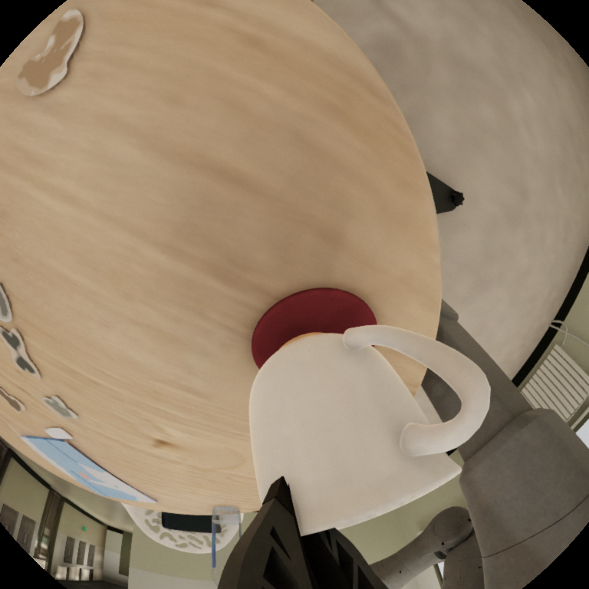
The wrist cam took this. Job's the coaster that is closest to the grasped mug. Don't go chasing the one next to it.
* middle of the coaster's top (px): [317, 347]
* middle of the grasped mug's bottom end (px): [308, 358]
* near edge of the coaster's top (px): [303, 292]
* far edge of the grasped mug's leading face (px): [314, 378]
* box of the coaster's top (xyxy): [251, 289, 377, 389]
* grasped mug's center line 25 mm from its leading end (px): [319, 388]
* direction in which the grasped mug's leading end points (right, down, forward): [-0.22, -0.55, 0.81]
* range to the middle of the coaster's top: 18.7 cm
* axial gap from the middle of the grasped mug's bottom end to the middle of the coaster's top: 17.0 mm
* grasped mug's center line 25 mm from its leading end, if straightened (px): [315, 387]
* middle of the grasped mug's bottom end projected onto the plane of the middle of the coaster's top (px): [304, 342]
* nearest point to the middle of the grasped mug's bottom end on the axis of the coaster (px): [322, 363]
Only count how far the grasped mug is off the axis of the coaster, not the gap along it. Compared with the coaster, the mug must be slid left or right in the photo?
Right
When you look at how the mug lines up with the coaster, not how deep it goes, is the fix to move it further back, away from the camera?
Yes
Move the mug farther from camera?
Yes
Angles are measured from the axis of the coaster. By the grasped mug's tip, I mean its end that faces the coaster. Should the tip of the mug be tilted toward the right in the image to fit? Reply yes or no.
yes
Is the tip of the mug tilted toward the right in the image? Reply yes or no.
no
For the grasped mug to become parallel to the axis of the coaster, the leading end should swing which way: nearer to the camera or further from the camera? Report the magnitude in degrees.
further, 6.1 degrees
